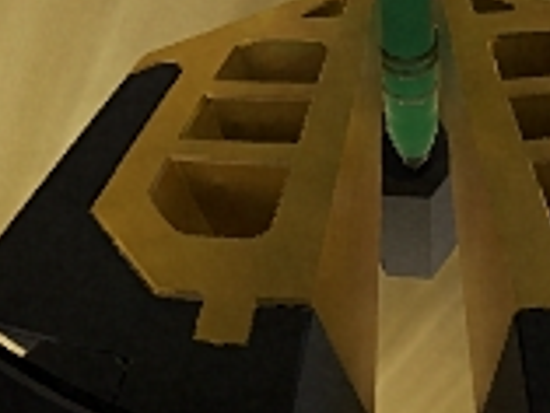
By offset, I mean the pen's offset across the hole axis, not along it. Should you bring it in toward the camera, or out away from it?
Out away from it

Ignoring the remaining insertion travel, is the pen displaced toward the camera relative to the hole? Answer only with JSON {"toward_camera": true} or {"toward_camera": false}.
{"toward_camera": true}

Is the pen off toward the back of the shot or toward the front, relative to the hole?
Toward the front

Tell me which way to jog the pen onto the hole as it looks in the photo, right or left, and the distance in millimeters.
Left, 1.8 millimeters

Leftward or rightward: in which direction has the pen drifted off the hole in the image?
Rightward

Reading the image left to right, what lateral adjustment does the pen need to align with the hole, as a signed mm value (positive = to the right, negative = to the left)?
-1.8 mm
